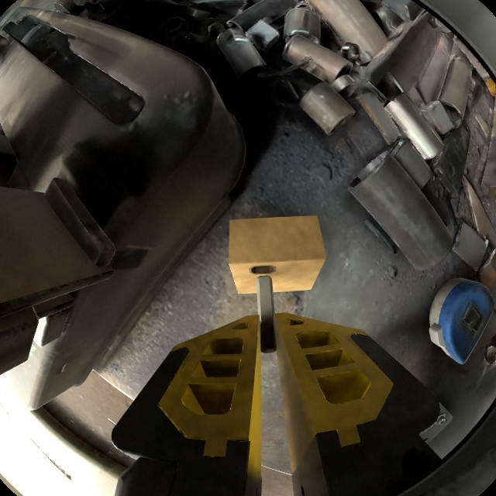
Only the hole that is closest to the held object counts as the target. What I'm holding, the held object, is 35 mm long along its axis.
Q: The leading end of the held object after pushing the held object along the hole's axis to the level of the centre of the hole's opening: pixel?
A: [263, 271]
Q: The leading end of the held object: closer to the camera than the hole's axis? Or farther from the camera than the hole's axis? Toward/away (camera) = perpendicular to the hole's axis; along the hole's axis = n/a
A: Farther
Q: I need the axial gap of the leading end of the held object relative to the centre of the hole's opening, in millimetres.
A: 2.6 mm
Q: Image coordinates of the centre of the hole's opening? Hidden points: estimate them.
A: [262, 269]
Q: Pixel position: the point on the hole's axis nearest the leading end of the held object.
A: [262, 275]
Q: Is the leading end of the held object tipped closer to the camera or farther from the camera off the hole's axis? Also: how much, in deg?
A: Farther, 1.9 deg
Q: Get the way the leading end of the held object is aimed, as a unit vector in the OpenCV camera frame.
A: [-0.03, -0.84, 0.54]
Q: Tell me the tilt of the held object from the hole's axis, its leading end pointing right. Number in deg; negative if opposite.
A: -0.8
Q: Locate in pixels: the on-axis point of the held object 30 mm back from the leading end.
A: [268, 341]
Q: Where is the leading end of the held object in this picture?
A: [263, 276]
